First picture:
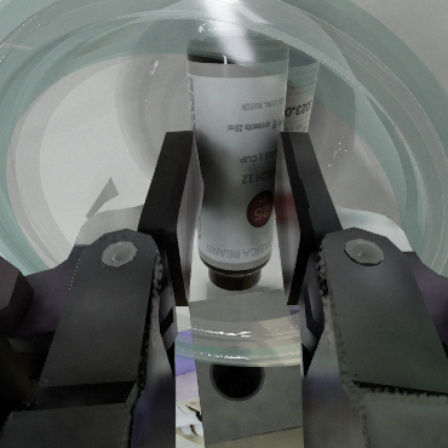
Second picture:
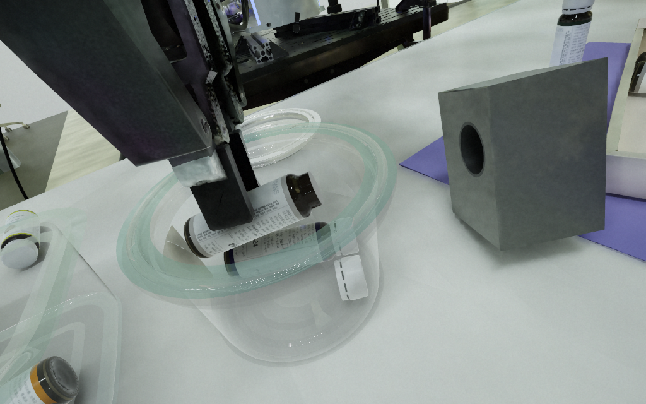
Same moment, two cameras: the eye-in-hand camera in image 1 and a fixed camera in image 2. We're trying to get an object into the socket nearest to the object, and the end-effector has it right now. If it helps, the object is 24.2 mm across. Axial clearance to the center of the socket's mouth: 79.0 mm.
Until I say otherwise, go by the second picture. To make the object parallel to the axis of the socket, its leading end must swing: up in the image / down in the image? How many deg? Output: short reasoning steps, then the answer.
Leading end at (316, 187)
50 mm back along its center line: (229, 224)
If it were straight, that would be at (221, 209)
The difference has a component of 16.6 px down in the image
At about 1.92 px/mm, that's 16.6 / 1.92 = 8.6 mm
Its rear end leans asin(8.6 / 50) = 10° that way, so its leading end points up in the image
Answer: Down, 10°
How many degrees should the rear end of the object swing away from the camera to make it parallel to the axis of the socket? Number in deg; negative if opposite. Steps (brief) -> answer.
Leading end at (316, 187)
50 mm back along its center line: (229, 224)
If it were straight, that would be at (221, 209)
The difference has a component of 2.7 px away from the camera
At about 0.72 px/mm, that's 2.7 / 0.72 = 3.8 mm
Its rear end leans asin(3.8 / 50) = 4° that way, so its leading end points towards the camera
Answer: -4
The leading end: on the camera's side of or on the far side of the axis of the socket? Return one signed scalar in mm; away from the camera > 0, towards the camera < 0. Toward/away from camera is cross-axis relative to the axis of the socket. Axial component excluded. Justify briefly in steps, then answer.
The second picture: leading end at (316, 187), socket at (471, 149)
The first picture: leading end at (234, 272), socket at (237, 372)
Let g be the gap along the axis, d the offset away from the second picture's camera, and s the offset downward in the second picture
s ≈ 0.8 mm
In the second picture it looks 72.2 mm out along the axis: 0.92 g + 0.39 d = 72.2
In the first picture it looks -2.2 mm across the axis (right is positive): 0.89 d - 0.46 s = -2.2
Solving: g = 79.4 mm, d = -2.1 mm
Answer: -2.1
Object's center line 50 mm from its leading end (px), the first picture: (236, 125)
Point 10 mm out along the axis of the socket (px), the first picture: (237, 363)
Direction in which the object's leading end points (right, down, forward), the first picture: [0.02, 0.84, 0.54]
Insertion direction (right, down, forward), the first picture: [0.02, 0.72, 0.69]
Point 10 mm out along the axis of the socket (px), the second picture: (451, 154)
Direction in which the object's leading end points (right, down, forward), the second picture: [0.91, -0.38, -0.15]
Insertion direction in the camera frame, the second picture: [0.97, -0.22, -0.06]
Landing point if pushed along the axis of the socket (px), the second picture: (473, 151)
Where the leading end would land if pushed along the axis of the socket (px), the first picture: (232, 372)
